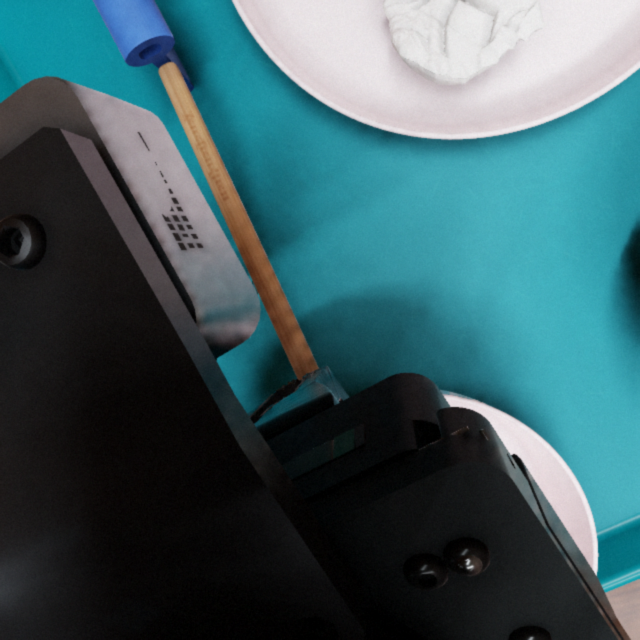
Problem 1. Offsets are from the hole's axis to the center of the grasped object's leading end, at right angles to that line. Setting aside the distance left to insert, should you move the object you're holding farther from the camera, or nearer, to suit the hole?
Nearer
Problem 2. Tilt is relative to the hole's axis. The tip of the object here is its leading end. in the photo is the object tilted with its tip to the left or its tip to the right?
right
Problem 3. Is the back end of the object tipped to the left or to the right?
left
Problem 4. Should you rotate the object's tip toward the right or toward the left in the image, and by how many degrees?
Toward the left, 3°
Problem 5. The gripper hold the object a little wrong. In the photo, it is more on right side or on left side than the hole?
Right side
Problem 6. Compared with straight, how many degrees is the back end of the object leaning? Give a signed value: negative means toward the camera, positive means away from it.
-18°
